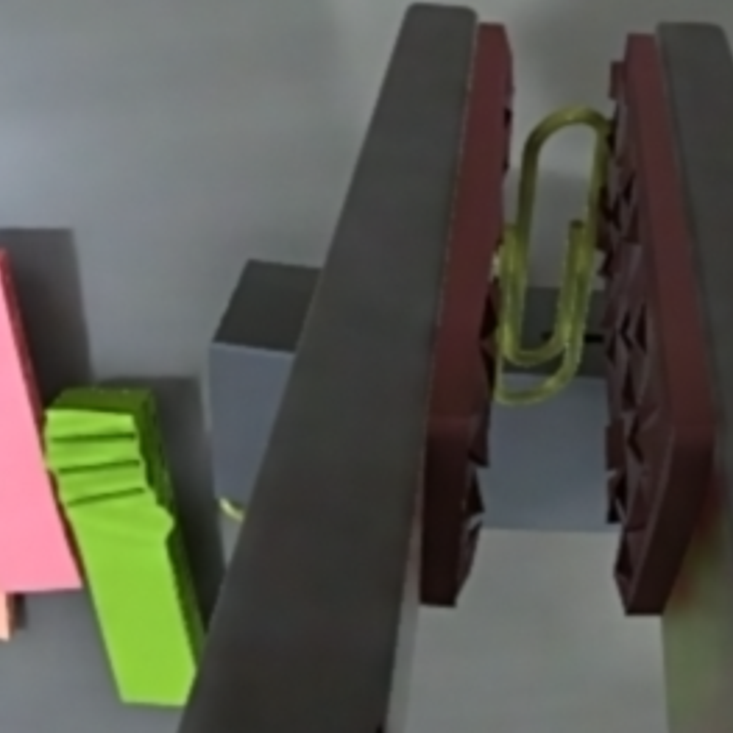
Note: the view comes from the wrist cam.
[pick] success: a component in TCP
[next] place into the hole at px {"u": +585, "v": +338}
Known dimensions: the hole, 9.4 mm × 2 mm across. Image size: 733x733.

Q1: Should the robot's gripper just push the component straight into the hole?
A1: No. Swing the component's back end 14.3 deg farther from the camera, pivoting on its leading end. Twist it 21.8 deg clockwise, as seen from its back end. Shift the component 5 mm right and 16 mm farther from the camera. Then push it straight in.

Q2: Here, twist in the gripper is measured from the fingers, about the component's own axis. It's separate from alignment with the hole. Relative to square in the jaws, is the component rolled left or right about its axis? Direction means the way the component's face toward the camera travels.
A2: right
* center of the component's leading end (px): (529, 400)
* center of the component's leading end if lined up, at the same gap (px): (588, 317)
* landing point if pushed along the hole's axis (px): (526, 423)
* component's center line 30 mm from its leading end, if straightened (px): (562, 97)
